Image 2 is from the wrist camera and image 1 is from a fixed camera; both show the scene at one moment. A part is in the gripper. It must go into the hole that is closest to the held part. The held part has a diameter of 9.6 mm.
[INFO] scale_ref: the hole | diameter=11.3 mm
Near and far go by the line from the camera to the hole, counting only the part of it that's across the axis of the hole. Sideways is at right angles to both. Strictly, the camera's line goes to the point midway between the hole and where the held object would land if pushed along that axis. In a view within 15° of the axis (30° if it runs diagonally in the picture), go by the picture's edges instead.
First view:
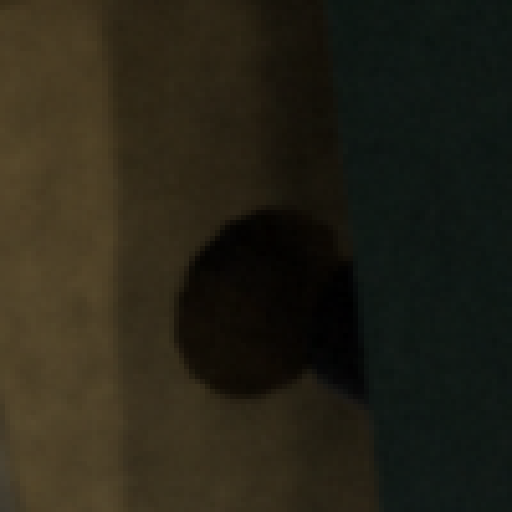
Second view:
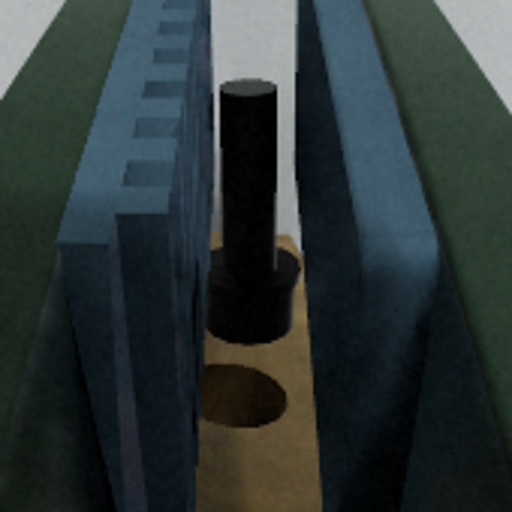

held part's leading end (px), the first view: [365, 322]
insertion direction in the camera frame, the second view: [-0.14, 0.95, 0.28]
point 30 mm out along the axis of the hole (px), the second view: [283, 118]
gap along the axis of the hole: 10.4 mm
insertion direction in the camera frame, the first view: [-0.52, -0.25, 0.82]
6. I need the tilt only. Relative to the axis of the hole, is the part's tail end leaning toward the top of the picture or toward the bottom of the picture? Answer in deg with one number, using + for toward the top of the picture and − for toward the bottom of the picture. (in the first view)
5
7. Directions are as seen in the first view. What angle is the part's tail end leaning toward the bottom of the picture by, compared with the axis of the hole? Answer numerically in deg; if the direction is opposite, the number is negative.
-5
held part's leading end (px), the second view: [249, 321]
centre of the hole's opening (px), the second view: [233, 394]
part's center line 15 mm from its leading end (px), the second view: [248, 174]
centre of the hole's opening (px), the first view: [262, 303]
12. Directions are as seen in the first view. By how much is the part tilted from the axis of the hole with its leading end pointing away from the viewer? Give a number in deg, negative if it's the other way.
-7
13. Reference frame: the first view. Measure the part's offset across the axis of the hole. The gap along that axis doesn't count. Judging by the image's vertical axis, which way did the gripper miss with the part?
Up
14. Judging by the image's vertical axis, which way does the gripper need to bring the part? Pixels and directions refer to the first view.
Down
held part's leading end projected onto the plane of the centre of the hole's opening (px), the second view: [232, 408]
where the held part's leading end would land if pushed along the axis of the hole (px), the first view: [264, 259]
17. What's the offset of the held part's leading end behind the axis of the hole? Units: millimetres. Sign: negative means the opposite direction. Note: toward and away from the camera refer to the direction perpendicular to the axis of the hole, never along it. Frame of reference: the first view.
-1.5
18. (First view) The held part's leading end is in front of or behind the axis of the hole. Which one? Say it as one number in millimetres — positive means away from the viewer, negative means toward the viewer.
-1.5
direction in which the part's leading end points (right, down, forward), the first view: [-0.64, -0.23, 0.73]
